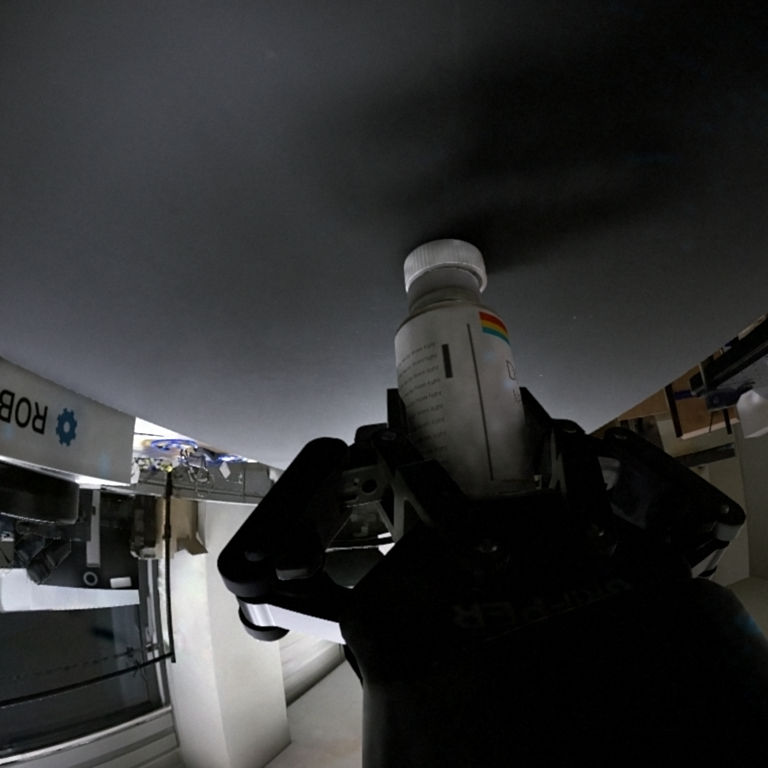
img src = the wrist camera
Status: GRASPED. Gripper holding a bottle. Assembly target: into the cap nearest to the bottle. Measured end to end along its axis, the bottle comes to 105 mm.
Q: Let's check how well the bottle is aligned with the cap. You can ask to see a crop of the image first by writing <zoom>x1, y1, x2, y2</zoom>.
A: <zoom>250, 190, 610, 550</zoom>
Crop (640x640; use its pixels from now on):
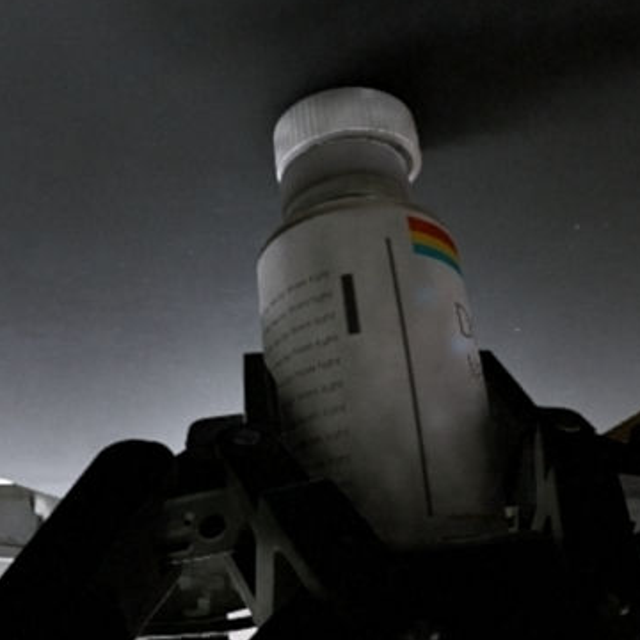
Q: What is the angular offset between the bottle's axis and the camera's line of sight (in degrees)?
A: 53 deg
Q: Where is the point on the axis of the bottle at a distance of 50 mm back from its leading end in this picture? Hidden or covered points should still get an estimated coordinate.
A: (369, 349)
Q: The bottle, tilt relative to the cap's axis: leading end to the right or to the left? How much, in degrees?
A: left, 1 deg
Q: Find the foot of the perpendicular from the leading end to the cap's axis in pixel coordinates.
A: (351, 180)
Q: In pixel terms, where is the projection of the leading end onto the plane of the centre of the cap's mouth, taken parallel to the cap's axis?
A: (342, 172)
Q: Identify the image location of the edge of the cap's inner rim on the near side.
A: (344, 135)
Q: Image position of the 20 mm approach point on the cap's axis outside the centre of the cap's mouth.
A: (359, 236)
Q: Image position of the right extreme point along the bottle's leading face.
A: (406, 171)
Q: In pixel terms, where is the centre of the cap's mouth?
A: (349, 172)
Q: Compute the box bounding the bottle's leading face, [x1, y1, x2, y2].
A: [279, 138, 406, 217]
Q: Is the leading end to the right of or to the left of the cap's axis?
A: left
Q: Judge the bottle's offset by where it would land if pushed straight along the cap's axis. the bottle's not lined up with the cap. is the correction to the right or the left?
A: to the right
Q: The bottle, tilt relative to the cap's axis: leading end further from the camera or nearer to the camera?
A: further
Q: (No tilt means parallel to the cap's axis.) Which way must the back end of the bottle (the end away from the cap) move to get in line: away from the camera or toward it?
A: Away from the camera
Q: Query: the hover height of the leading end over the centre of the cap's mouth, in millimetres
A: 2.7 mm
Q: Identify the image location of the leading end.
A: (343, 180)
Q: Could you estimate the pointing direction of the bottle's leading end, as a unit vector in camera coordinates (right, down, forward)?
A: [-0.05, -0.91, 0.42]
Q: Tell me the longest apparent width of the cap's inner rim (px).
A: 128 px
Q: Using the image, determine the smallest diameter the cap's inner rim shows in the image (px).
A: 68 px
